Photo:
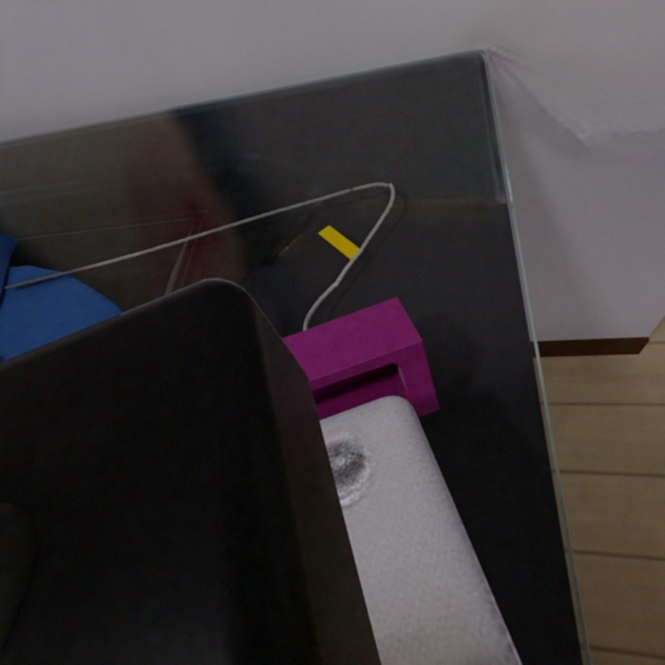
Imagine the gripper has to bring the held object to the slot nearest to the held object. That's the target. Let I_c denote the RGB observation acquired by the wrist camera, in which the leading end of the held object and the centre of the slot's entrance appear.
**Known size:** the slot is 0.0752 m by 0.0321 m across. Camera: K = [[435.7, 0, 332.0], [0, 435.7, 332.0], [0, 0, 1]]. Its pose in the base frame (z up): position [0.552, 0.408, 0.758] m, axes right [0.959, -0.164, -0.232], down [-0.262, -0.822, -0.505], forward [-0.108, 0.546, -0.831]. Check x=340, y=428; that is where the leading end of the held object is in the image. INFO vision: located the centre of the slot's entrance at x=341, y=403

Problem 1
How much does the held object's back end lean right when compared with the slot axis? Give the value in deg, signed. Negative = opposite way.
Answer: 0
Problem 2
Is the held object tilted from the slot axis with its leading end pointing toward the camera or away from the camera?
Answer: toward
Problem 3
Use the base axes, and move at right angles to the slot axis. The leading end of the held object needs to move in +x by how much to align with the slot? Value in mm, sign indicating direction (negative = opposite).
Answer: +1.7
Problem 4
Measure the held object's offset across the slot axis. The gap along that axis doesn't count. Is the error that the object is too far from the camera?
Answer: No
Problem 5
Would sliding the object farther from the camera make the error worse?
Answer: No
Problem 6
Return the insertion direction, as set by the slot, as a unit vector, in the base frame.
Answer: [-0.09, 0.92, -0.38]
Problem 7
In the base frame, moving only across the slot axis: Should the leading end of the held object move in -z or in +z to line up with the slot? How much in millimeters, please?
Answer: -z, 14.8 mm
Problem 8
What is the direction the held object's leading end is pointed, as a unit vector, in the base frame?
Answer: [-0.09, 0.95, -0.30]
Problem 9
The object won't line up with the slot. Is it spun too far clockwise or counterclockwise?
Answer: It's spun 2° too far counterclockwise.
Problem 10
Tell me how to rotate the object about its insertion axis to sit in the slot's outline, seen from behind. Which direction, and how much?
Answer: Clockwise, 2 degrees
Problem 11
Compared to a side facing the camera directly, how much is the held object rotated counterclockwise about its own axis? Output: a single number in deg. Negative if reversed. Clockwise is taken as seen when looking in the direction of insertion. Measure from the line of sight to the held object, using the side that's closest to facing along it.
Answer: +10
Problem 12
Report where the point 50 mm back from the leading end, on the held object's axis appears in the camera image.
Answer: x=364, y=527
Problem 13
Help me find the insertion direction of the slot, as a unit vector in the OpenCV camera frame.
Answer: [-0.15, -0.54, 0.83]
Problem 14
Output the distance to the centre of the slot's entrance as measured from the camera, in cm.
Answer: 24.8 cm
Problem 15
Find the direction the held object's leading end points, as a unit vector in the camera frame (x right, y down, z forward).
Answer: [-0.17, -0.61, 0.78]
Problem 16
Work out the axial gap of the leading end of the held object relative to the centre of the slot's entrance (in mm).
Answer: 33.1 mm
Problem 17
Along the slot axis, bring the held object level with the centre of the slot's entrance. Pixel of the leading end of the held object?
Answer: x=330, y=384
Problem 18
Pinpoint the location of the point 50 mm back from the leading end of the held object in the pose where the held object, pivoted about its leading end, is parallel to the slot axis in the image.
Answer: x=362, y=521
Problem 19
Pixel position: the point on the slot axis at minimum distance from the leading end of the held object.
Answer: x=352, y=448
